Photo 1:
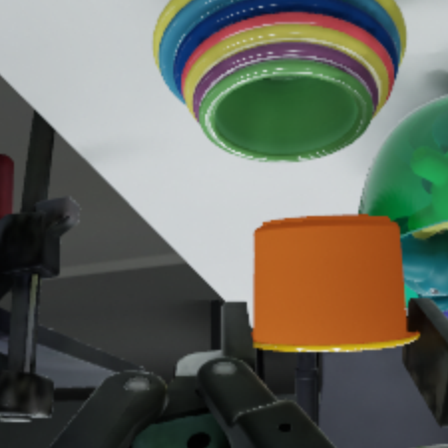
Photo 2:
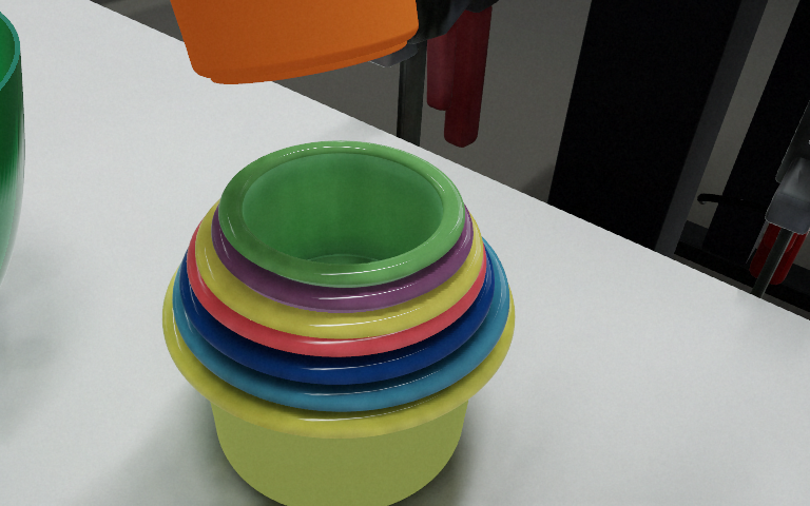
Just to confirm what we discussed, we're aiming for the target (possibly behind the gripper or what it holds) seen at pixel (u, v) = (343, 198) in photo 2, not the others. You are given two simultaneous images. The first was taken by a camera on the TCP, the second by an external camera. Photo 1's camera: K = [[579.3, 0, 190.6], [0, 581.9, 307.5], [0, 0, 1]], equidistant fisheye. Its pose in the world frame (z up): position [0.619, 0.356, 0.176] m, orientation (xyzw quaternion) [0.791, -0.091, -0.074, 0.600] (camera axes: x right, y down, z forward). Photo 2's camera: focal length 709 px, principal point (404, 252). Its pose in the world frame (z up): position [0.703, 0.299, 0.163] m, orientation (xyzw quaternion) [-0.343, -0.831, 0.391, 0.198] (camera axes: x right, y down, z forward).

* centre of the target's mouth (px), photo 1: (286, 121)
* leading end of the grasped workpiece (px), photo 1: (326, 220)
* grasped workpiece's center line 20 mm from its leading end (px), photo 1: (328, 291)
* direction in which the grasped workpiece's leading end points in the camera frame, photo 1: [-0.04, -1.00, -0.06]
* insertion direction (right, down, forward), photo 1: [0.01, -0.96, 0.27]
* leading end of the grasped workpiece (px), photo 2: (309, 60)
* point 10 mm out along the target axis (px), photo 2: (344, 159)
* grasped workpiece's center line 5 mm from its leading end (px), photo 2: (303, 32)
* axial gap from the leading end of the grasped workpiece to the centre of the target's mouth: 35.1 mm
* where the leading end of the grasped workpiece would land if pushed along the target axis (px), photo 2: (313, 214)
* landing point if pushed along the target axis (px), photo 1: (316, 118)
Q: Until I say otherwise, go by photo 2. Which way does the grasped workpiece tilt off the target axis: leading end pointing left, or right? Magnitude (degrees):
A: 11 deg right
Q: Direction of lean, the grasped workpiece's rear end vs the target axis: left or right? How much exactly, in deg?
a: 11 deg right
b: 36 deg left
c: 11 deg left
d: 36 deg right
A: c
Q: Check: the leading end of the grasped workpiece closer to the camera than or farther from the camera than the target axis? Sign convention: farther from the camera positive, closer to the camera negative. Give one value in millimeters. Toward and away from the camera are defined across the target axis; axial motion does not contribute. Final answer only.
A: -6.4
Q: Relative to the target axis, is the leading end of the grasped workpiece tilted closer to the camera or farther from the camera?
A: closer
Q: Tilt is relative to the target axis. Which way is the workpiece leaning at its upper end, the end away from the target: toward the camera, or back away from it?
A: Back away from it
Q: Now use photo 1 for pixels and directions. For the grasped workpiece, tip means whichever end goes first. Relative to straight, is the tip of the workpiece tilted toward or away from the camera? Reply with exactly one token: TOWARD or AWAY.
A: TOWARD
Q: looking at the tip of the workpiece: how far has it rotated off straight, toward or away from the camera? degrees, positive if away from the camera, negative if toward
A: -19°
